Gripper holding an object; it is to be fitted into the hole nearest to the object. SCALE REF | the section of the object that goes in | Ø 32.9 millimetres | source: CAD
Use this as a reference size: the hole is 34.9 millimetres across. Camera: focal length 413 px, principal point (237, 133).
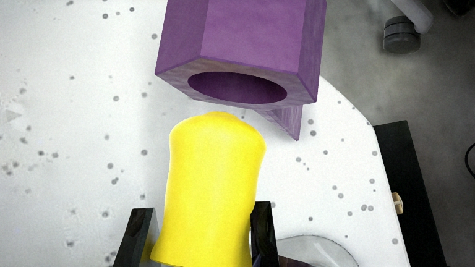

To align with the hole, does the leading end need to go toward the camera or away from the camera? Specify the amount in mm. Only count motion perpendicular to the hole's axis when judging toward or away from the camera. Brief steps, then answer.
Leading end at (222, 113), hole at (237, 89)
Gap along the axis ≈ 9.8 mm
Pushed straight in, it lands at (226, 86)
Its miss has a component of 1.2 px toward the camera
Scale that way ≈ 0.84 px/mm
Offset = 1.2 / 0.84 = 1.4 mm
Answer: 1.4 mm away

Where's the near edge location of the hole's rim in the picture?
(240, 73)

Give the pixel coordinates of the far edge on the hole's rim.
(234, 102)

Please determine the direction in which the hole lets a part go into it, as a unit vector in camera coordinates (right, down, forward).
[0.13, -0.97, 0.19]

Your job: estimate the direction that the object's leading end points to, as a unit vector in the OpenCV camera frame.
[0.13, -0.97, 0.19]

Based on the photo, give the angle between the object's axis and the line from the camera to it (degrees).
77

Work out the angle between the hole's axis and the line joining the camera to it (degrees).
73

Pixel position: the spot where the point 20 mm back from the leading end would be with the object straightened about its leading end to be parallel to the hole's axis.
(213, 171)

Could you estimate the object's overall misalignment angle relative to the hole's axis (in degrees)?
0
